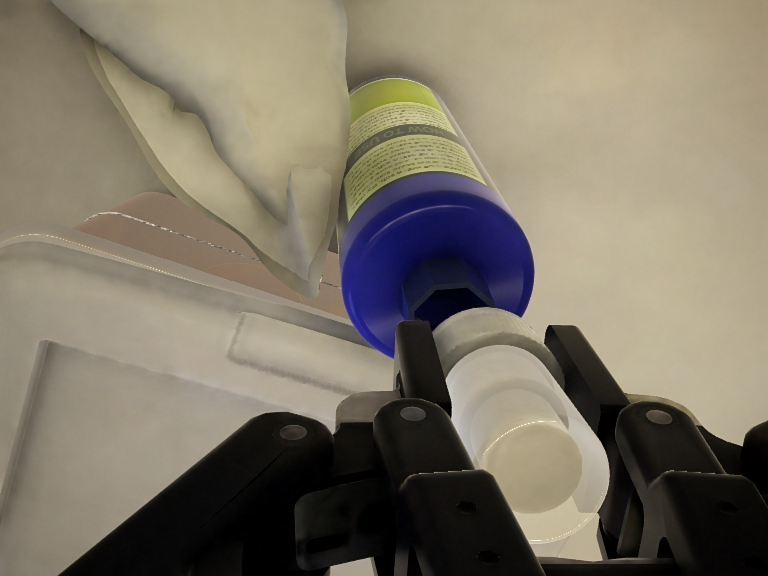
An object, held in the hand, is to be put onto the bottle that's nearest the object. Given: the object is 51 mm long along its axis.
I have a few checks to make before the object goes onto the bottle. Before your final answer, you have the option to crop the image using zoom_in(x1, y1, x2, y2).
zoom_in(300, 166, 710, 576)
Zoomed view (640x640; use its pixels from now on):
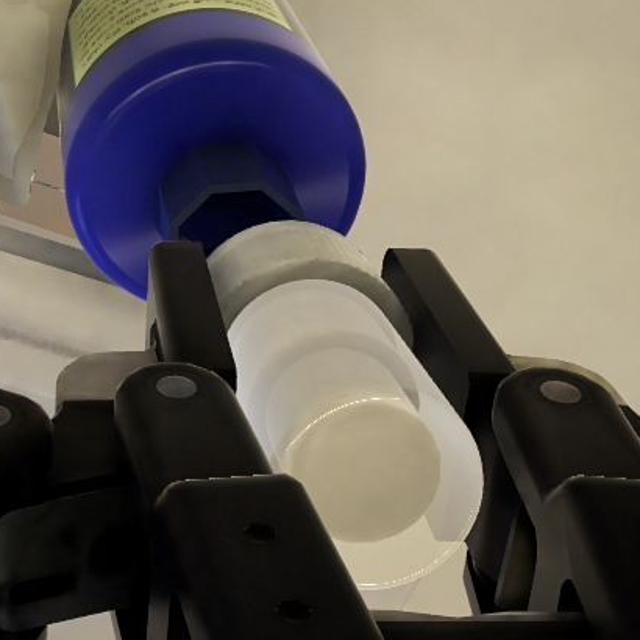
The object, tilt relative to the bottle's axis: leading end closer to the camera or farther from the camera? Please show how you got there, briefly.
If it were straight, the object would be seen about 35° from end-on
It's seen about 22° from end-on
Its back end leans 35 - 22 = 13° closer to the camera, so its leading end points farther from the camera
Final answer: farther
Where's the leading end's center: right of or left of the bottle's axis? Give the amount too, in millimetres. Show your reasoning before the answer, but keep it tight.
Leading end at [284, 318], bottle at [237, 243]
Gap along the axis ≈ 22.5 mm
Pushed straight on, it lands at [255, 238]
Its miss has a component of 18.6 px right
Scale that way ≈ 6.58 px/mm
Offset = 18.6 / 6.58 = 2.8 mm
Final answer: right, 2.8 mm
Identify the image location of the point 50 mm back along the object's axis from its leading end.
[373, 489]
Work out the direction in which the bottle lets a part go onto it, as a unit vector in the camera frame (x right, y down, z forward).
[-0.09, -0.45, 0.89]
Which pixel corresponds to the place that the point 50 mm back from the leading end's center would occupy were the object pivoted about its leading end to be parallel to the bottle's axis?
[381, 585]
